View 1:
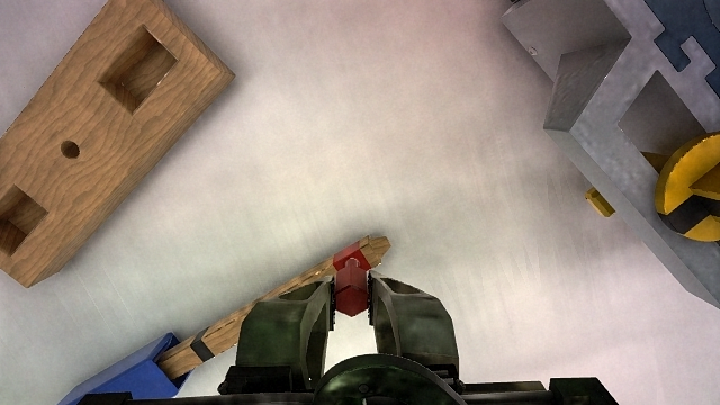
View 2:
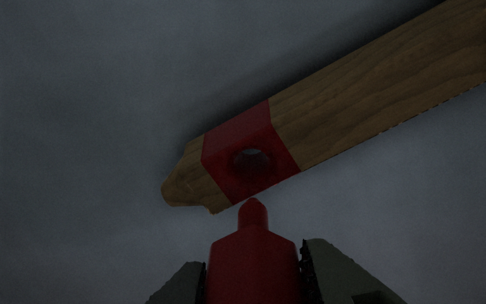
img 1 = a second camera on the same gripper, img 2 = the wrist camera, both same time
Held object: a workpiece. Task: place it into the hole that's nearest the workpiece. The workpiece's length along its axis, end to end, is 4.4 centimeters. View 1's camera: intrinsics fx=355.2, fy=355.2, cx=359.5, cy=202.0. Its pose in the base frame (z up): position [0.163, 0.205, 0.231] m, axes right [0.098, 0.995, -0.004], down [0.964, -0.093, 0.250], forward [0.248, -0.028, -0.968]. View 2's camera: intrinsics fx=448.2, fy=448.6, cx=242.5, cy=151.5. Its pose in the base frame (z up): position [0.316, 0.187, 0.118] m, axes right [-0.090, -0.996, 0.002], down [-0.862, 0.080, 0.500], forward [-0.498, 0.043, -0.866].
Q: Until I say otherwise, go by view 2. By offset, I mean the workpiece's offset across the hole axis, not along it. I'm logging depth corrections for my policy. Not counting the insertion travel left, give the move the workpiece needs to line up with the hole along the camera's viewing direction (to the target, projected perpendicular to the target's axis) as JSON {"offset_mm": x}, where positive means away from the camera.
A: {"offset_mm": -7}
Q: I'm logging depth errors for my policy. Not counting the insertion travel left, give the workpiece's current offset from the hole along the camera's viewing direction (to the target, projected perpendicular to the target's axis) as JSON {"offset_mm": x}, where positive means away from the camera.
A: {"offset_mm": 7}
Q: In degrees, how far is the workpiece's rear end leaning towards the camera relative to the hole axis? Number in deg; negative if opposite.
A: 4.5
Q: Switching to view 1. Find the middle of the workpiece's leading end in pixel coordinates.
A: (351, 259)
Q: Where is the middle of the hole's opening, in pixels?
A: (352, 266)
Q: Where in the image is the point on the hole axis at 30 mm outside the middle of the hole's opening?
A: (351, 289)
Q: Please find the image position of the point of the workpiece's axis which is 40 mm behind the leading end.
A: (351, 297)
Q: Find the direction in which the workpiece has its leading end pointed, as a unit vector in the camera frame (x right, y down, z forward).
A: [-0.02, -0.32, 0.95]
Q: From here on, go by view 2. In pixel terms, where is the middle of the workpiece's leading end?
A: (252, 202)
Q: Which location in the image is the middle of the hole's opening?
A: (251, 167)
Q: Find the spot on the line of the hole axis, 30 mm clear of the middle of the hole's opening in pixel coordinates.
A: (255, 252)
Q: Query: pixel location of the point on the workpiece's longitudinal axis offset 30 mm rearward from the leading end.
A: (253, 289)
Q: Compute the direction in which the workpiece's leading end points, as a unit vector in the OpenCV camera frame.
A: [0.02, -0.43, 0.90]
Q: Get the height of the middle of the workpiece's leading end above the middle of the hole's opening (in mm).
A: 5 mm
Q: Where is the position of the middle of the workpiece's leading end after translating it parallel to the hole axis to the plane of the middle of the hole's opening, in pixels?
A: (252, 190)
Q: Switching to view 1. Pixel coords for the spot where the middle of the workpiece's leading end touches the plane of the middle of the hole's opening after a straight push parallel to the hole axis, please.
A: (352, 256)
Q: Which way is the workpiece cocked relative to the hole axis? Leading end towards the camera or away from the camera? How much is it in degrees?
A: Towards, 4.4 deg
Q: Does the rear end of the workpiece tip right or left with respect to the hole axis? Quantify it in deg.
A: Right, 1.4 deg
